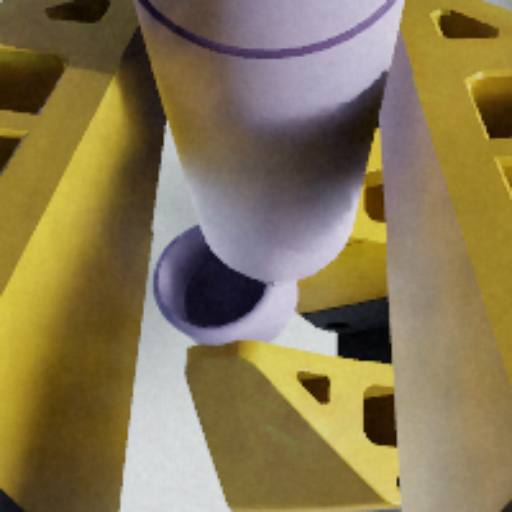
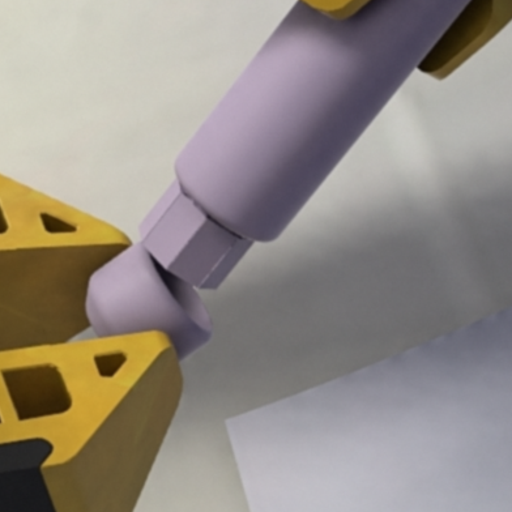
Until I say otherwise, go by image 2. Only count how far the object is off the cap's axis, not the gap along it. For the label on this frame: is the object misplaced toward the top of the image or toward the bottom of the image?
Top
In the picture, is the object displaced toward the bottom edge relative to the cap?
No
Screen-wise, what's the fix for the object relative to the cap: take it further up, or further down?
Take it further down on the screen.
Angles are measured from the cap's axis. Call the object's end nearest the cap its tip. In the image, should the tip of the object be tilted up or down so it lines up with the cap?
up
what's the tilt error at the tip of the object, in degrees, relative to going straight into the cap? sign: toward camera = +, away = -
-7°
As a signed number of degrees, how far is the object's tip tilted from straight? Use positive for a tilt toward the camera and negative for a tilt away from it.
-7°
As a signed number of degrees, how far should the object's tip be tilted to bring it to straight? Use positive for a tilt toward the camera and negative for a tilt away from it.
+7°
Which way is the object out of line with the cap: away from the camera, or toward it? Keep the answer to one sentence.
It is out of line toward the camera.
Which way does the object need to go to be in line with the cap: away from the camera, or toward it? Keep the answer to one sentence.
It needs to go away from the camera.
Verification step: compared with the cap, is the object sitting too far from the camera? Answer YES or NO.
NO
